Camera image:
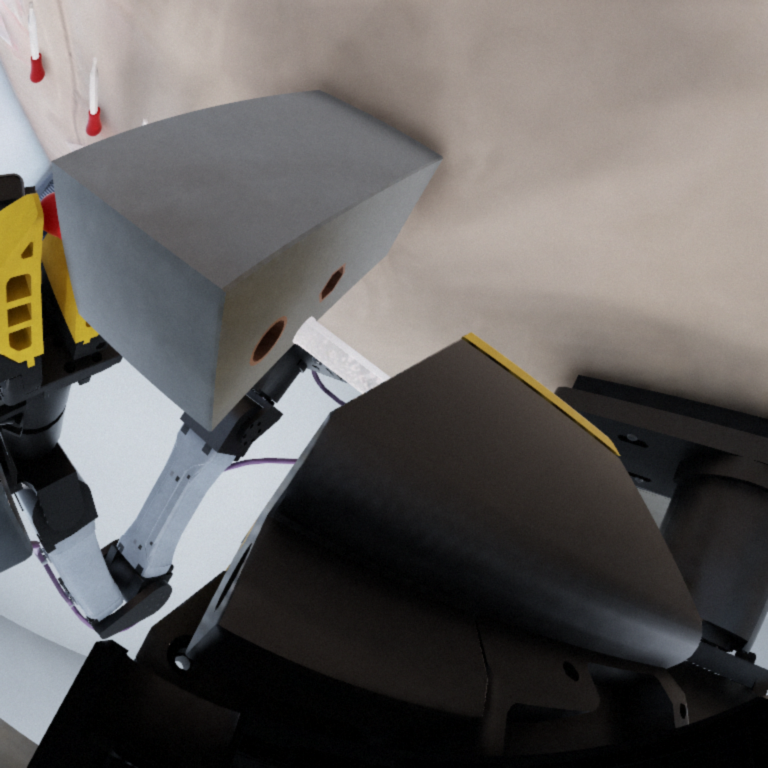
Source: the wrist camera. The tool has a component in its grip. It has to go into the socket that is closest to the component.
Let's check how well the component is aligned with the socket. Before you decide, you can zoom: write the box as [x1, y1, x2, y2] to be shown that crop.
[250, 240, 440, 430]
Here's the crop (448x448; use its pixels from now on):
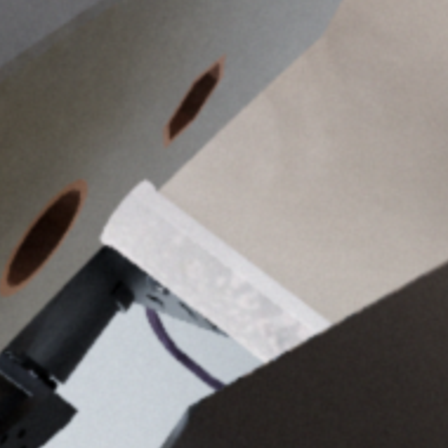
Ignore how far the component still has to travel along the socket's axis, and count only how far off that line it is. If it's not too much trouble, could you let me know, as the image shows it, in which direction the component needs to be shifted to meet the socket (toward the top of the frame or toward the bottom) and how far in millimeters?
Toward the bottom of the frame, 6.5 mm
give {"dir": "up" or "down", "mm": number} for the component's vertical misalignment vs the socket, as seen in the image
{"dir": "up", "mm": 6.5}
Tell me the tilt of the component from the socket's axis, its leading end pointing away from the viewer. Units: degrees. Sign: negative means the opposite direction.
-2
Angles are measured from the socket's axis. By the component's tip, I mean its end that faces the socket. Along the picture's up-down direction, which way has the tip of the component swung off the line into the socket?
Upward
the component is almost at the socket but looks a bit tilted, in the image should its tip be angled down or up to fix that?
its tip should be angled down.
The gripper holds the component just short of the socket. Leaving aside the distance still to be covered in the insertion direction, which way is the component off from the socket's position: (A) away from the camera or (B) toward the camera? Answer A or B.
A
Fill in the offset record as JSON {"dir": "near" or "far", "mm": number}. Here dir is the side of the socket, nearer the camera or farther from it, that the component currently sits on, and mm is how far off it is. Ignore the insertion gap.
{"dir": "far", "mm": 4.0}
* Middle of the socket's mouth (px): [44, 238]
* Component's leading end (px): [124, 210]
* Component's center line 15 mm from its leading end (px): [247, 305]
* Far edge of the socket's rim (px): [57, 245]
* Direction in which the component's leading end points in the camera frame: [-0.79, -0.61, -0.07]
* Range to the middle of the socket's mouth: 8.6 cm
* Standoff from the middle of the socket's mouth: 3.8 mm
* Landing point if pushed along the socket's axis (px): [93, 188]
